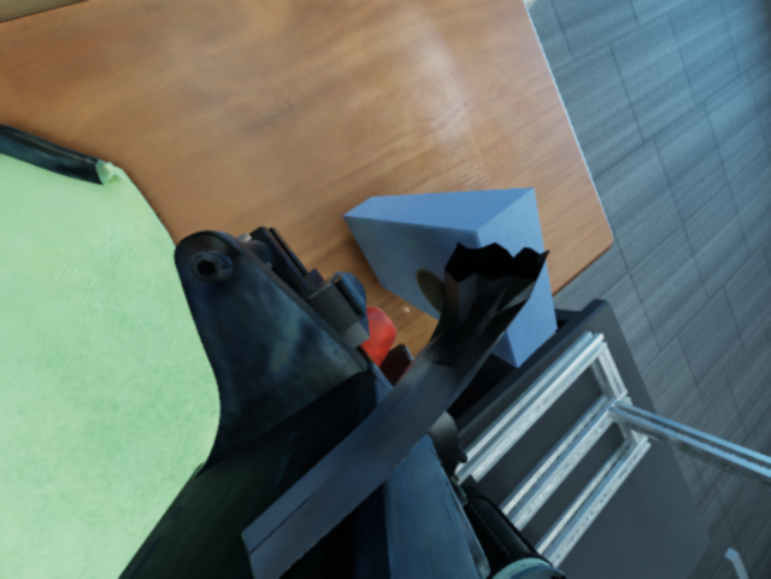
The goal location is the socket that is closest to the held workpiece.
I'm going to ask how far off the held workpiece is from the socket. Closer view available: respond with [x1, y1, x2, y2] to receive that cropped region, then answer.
[340, 210, 500, 370]
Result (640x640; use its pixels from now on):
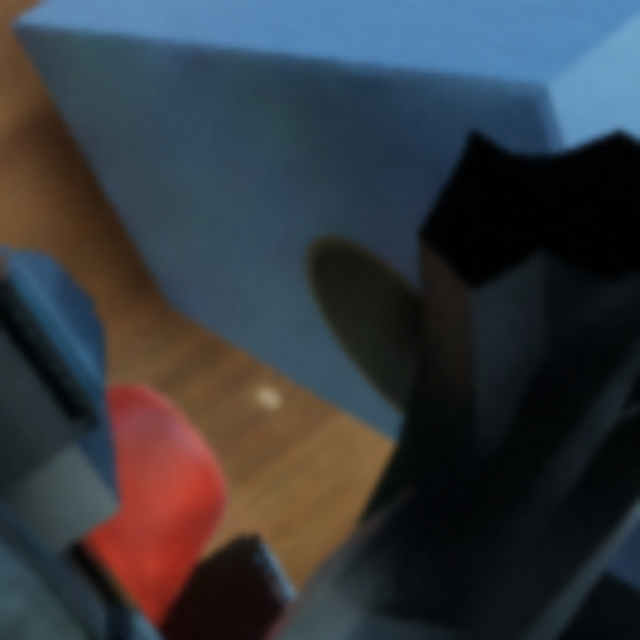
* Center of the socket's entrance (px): (393, 345)
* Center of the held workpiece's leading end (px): (191, 432)
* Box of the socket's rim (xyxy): [312, 245, 485, 442]
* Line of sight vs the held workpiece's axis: 80 degrees
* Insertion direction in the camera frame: [0.78, -0.58, 0.23]
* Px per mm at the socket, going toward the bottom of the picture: 8.7

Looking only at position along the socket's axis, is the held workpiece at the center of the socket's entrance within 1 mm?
No
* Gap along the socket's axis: 26.2 mm
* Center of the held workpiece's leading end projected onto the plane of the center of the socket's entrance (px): (375, 288)

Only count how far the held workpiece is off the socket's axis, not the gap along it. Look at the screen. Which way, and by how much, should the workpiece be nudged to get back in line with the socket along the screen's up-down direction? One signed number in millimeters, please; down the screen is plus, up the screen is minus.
+6.3 mm

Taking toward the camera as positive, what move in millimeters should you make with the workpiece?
-6.6 mm

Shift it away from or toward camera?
Away
